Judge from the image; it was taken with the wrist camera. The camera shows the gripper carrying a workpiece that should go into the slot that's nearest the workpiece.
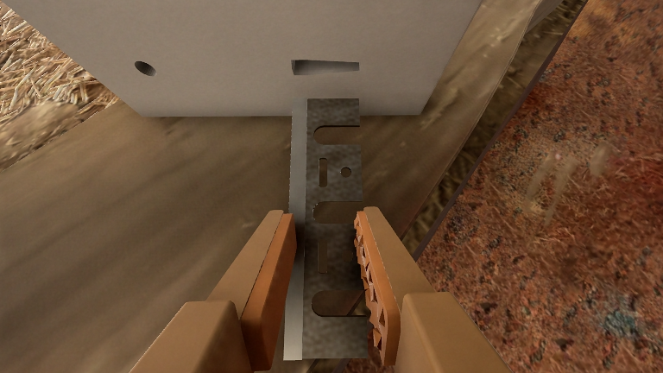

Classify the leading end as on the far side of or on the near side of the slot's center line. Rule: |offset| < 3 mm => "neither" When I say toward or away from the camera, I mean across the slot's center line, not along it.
near side
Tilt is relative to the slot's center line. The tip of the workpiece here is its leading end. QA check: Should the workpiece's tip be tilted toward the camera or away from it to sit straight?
The tip should be tilted 10° away from the camera.
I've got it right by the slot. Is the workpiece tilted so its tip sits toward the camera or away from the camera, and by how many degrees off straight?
Tip toward the camera, 10°
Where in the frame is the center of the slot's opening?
(325, 67)
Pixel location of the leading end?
(325, 99)
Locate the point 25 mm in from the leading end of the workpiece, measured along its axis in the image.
(325, 163)
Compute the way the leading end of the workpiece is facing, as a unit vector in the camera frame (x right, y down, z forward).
[-0.01, -0.98, 0.21]
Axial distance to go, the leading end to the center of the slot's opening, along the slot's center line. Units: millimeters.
22.0 mm
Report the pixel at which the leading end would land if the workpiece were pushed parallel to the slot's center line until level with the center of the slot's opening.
(325, 58)
